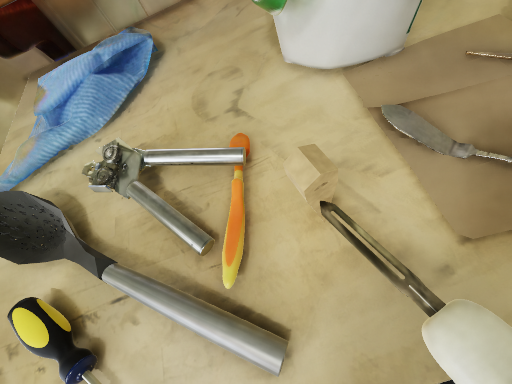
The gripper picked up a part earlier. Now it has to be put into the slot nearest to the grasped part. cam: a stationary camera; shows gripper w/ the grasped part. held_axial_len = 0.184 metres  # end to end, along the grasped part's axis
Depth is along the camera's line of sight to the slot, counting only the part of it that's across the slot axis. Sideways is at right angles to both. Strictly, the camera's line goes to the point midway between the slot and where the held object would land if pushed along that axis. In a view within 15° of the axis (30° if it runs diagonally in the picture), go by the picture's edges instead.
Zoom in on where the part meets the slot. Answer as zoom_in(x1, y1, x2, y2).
zoom_in(270, 160, 370, 260)
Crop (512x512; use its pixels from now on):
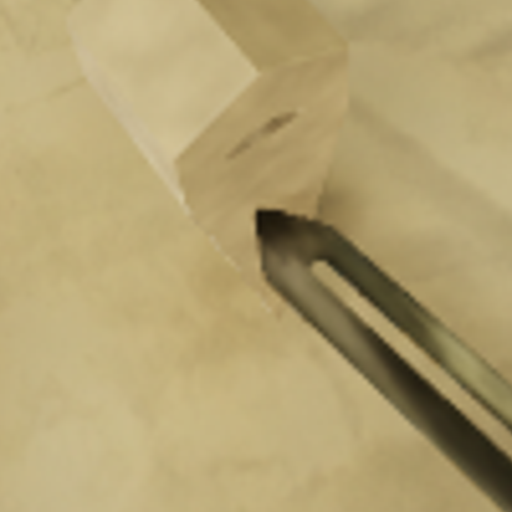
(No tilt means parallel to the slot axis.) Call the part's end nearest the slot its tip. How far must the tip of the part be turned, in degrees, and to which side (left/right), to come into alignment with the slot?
7 degrees, right
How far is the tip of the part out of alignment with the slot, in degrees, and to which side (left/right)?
7 degrees, left
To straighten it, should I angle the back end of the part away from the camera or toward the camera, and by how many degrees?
Away from the camera, 6 degrees
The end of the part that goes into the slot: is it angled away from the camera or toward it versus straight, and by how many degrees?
Away from the camera, 6°
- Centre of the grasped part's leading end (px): (257, 210)
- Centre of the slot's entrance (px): (264, 131)
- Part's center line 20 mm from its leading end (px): (382, 333)
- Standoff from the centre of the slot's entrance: 6.9 mm
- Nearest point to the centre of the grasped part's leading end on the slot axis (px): (301, 174)
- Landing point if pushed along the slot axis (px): (222, 166)
